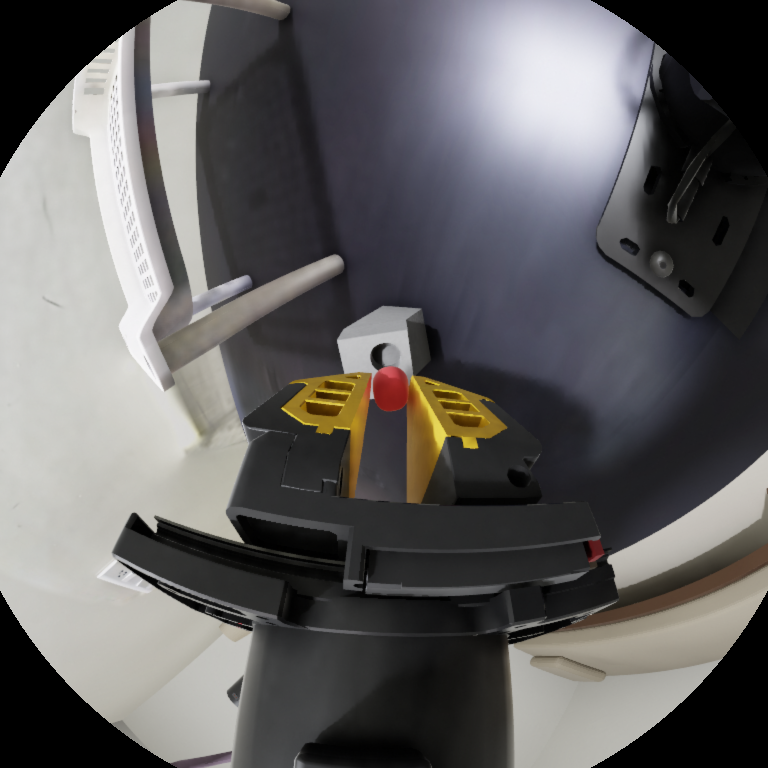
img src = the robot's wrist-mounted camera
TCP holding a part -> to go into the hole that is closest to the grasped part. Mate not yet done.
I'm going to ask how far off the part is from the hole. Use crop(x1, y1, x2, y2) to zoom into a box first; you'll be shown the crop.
crop(330, 330, 430, 430)
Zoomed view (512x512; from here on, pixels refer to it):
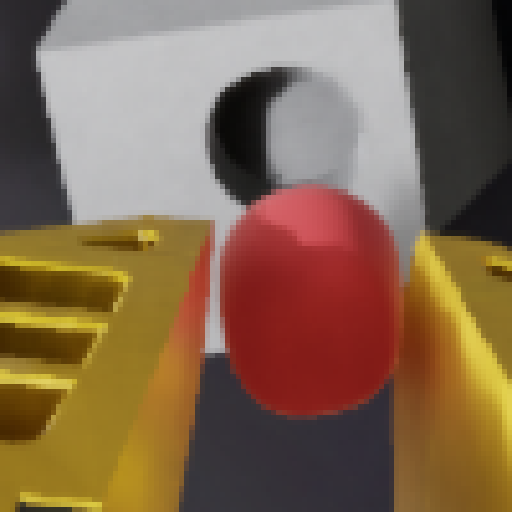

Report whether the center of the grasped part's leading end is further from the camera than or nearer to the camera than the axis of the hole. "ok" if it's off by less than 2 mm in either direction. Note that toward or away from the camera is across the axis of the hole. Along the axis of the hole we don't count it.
ok

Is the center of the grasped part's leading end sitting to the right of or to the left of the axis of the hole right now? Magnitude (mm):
right, 3 mm

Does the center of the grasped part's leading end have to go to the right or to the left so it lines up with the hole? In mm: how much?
left, 3 mm

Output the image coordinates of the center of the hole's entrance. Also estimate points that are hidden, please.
(285, 142)

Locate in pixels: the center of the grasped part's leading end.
(310, 268)

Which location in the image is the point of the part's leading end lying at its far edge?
(305, 351)

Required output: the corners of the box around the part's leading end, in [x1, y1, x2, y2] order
[220, 184, 400, 349]

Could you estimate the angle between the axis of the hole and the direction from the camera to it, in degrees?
20.1°

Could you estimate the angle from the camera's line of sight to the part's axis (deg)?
22.8°

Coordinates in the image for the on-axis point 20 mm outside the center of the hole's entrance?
(280, 212)

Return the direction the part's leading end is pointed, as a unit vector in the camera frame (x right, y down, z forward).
[0.01, -0.39, 0.92]

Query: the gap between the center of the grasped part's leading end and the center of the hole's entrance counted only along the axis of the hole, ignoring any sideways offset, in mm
34 mm

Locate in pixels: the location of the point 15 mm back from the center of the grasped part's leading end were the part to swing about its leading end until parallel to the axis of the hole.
(308, 347)

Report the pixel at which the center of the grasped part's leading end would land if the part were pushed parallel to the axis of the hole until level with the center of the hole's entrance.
(313, 139)

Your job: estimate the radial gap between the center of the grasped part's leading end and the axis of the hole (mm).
3 mm
